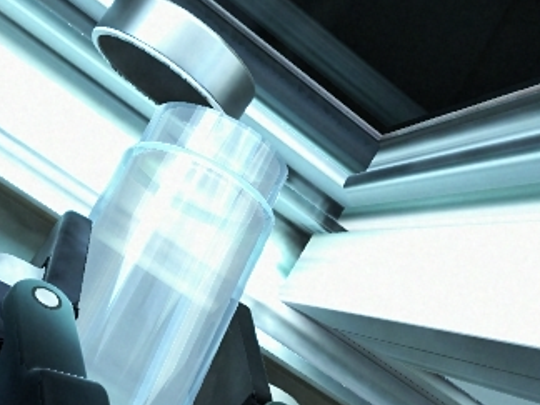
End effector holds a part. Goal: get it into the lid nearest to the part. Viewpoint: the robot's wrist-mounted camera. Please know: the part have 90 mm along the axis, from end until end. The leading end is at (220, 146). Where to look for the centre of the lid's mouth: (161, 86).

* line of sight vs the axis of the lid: 76°
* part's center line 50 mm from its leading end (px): (136, 318)
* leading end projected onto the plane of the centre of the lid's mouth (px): (231, 130)
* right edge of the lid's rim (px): (223, 130)
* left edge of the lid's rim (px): (96, 39)
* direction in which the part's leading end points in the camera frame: [0.41, -0.87, 0.27]
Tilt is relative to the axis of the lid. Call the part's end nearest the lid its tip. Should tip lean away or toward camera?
toward
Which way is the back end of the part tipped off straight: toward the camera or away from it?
The back end is tipped toward the camera.
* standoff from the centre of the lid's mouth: 5.3 mm
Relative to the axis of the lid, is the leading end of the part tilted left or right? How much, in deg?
left, 7°
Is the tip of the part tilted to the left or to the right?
The tip is tilted to the left.
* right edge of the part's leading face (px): (282, 181)
